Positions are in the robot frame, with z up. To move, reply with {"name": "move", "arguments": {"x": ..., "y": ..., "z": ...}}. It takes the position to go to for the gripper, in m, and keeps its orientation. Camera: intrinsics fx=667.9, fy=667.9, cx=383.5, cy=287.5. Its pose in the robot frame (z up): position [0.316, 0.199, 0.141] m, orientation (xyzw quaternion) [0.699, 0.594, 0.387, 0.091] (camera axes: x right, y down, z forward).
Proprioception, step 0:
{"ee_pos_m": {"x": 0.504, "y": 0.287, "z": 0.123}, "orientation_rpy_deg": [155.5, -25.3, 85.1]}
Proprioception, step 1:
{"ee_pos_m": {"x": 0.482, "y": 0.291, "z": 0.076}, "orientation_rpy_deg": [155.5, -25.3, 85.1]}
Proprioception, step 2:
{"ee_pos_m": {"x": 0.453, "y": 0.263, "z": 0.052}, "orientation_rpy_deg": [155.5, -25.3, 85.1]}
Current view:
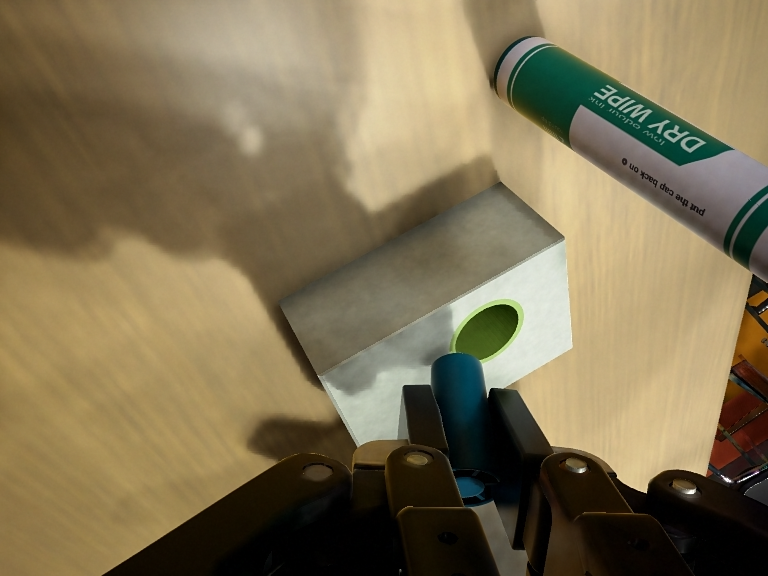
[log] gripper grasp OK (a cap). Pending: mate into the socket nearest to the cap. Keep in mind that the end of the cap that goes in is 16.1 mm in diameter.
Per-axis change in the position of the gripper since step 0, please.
{"x": -0.051, "y": -0.024, "z": -0.071}
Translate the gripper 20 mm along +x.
{"name": "move", "arguments": {"x": 0.473, "y": 0.263, "z": 0.052}}
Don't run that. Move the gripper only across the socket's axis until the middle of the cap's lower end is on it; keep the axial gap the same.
{"name": "move", "arguments": {"x": 0.453, "y": 0.277, "z": 0.052}}
